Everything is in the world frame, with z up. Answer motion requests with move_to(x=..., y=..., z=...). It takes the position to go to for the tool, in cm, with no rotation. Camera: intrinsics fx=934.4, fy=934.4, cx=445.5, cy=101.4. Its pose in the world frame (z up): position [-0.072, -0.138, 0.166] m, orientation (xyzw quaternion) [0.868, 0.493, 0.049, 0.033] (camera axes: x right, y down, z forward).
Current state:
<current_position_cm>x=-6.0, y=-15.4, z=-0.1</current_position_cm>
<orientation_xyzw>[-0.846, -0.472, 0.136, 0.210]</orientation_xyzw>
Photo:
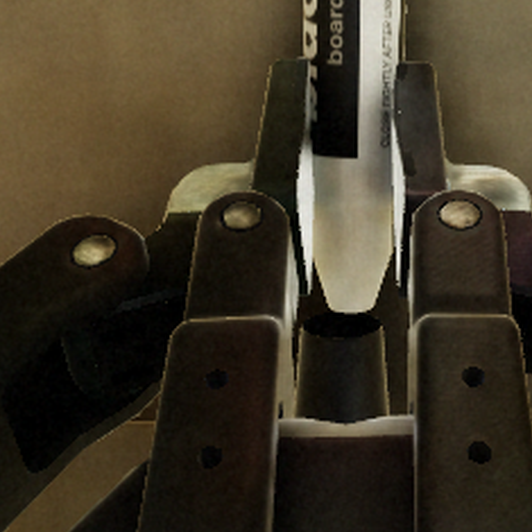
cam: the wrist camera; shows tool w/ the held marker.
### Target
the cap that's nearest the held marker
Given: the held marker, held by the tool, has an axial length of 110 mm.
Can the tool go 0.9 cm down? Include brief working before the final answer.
Now at x=-6.0, y=-15.4, z=-0.1
Move by x=0.0, y=0.0, z=-0.9
x: -6.0 + 0.0 = -6.0
y: -15.4 + 0.0 = -15.4
z: -0.1 - 0.9 = -1.0
Answer: move_to(x=-6.0, y=-15.4, z=-1.0)
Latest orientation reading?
[-0.846, -0.472, 0.136, 0.210]
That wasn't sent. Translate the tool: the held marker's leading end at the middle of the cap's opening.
move_to(x=-5.7, y=-15.8, z=-0.3)
